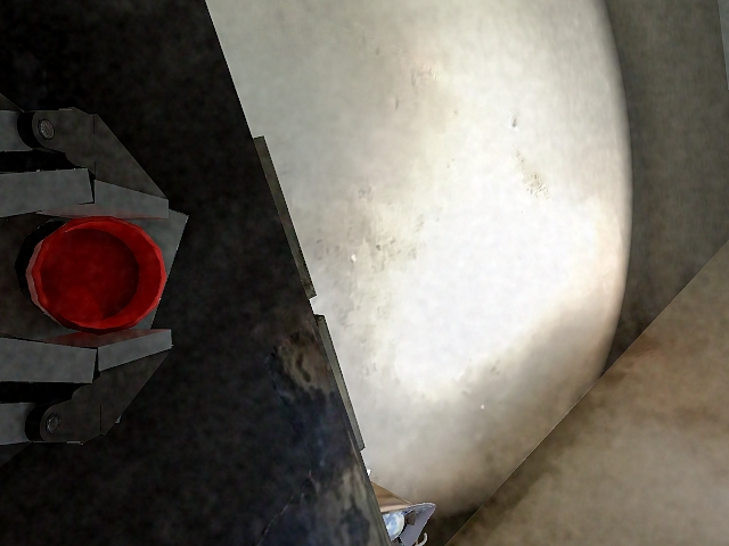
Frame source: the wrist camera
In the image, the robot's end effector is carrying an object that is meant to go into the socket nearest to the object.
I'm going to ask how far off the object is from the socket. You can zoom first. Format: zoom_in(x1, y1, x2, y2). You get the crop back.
zoom_in(0, 210, 220, 430)
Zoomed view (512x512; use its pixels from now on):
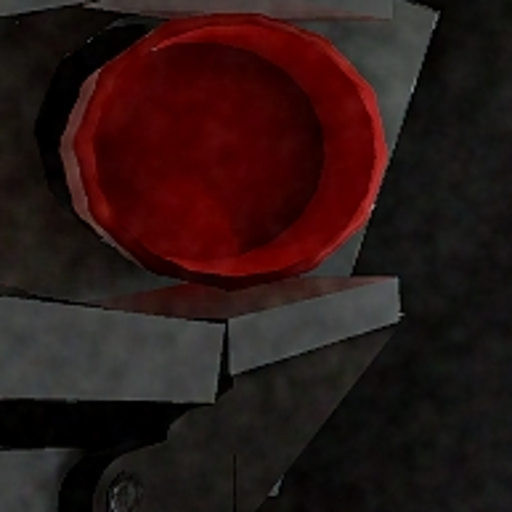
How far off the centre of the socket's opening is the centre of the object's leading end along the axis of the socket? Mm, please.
Unclear from nearly end-on: probably 0 to 6 mm. A look from the side would settle it.
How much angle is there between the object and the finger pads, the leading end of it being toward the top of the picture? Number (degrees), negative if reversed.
-0.3
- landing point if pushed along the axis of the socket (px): (203, 152)
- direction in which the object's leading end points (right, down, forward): [-0.62, 0.01, 0.79]
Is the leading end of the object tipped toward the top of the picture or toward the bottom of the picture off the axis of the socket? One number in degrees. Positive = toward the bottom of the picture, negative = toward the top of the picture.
0.5
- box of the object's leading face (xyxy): [59, 31, 336, 275]
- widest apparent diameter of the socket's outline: 289 px
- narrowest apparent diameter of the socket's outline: 248 px
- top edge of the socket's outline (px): (189, 8)
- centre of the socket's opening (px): (189, 134)
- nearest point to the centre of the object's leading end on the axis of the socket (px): (192, 134)
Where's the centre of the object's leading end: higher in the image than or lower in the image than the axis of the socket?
lower
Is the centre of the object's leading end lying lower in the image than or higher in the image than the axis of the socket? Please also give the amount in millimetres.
lower, 2.6 mm
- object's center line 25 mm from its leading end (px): (240, 151)
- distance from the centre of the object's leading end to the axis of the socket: 3.2 mm
